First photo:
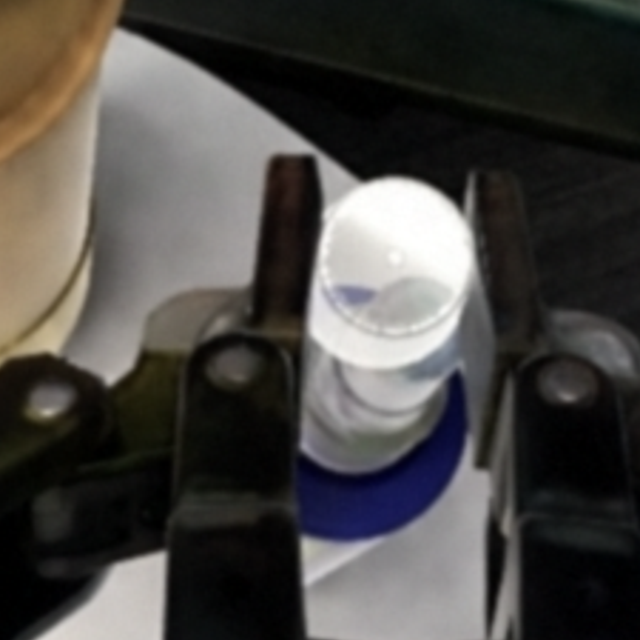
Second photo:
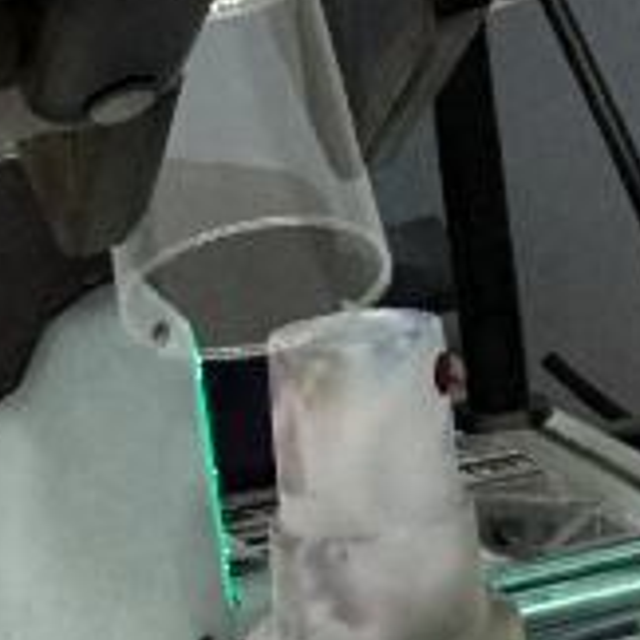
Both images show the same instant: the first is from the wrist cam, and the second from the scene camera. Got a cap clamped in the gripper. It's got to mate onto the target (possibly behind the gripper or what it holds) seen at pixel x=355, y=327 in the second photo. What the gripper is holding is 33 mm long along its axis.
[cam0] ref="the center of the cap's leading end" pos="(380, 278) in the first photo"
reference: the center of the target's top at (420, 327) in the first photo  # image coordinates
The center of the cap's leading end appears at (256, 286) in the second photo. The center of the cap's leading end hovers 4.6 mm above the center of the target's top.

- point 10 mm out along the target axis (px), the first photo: (438, 307)
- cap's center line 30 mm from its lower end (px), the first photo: (393, 259)
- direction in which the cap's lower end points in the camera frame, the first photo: [-0.09, 0.22, 0.97]
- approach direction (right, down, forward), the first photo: [-0.27, 0.45, 0.85]
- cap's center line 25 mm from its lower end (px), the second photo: (212, 53)
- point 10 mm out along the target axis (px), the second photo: (346, 226)
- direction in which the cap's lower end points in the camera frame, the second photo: [0.11, 0.93, 0.34]
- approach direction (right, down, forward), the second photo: [0.09, 1.00, 0.03]
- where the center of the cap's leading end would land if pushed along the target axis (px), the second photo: (260, 332)
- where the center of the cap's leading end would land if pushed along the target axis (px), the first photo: (373, 288)
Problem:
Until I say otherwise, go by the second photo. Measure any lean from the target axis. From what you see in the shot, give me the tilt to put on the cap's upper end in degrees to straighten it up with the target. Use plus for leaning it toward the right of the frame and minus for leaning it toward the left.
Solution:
4°
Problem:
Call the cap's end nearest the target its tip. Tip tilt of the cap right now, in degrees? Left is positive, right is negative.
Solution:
-4°
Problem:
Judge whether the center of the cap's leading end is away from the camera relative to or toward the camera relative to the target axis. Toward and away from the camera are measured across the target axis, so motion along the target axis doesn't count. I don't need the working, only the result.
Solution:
away
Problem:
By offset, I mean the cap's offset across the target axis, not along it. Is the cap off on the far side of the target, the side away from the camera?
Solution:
Yes
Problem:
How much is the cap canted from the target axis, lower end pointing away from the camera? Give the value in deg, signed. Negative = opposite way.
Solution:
+18
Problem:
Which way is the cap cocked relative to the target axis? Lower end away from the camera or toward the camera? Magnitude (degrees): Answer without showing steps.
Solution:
away, 18°
